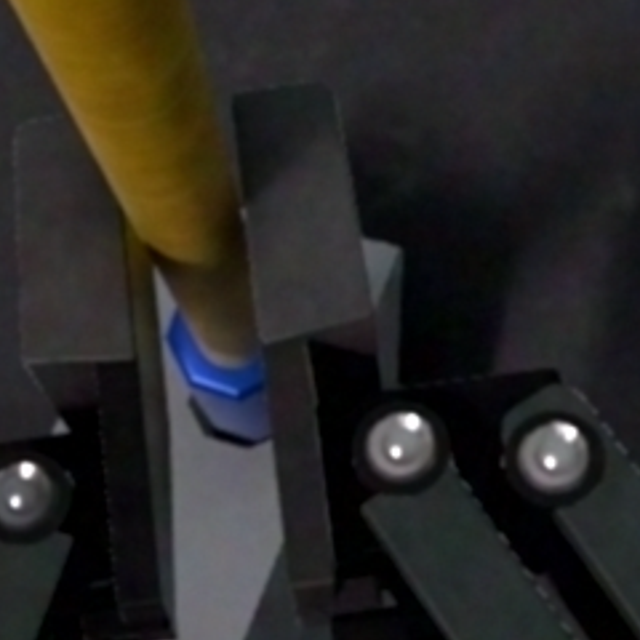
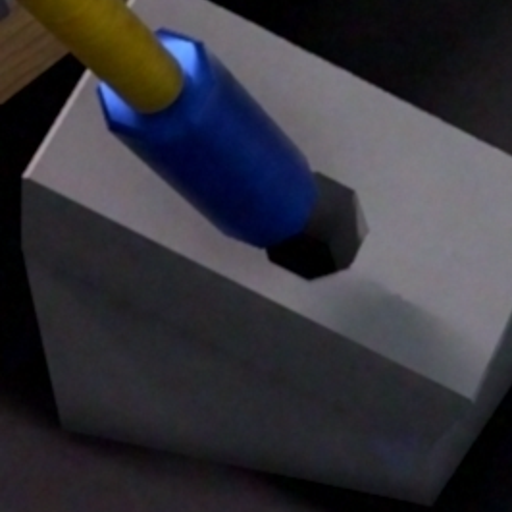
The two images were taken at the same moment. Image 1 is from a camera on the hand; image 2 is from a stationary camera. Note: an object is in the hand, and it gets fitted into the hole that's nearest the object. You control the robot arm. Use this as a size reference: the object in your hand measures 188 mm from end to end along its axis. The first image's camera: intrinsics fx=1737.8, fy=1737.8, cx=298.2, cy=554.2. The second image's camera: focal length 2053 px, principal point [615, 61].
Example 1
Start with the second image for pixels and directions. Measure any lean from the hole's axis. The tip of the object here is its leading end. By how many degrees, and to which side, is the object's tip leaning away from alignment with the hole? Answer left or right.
25 degrees, right
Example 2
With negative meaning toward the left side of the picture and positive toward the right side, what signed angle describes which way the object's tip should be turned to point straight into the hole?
-25°
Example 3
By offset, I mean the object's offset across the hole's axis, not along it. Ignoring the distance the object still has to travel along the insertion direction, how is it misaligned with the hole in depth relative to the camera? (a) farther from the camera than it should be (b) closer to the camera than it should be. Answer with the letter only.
b
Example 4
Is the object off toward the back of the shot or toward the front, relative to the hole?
Toward the front
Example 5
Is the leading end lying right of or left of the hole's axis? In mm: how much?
left, 7.1 mm
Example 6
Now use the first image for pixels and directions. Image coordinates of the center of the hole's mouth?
[245, 398]
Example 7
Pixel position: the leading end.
[254, 383]
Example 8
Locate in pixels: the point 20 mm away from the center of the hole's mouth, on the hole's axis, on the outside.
[237, 315]
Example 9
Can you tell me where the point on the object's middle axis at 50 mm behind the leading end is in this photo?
[228, 317]
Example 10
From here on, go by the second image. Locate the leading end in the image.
[268, 199]
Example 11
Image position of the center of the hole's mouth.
[312, 225]
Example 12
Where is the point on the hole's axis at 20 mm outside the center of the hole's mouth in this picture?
[332, 183]
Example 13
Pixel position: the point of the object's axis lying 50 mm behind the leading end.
[124, 54]
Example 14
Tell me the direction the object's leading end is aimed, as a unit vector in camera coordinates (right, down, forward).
[0.18, 0.39, 0.90]
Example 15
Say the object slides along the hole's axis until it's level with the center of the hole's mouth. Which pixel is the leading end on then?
[256, 231]
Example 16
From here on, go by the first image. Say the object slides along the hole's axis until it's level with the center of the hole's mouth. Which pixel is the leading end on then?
[260, 446]
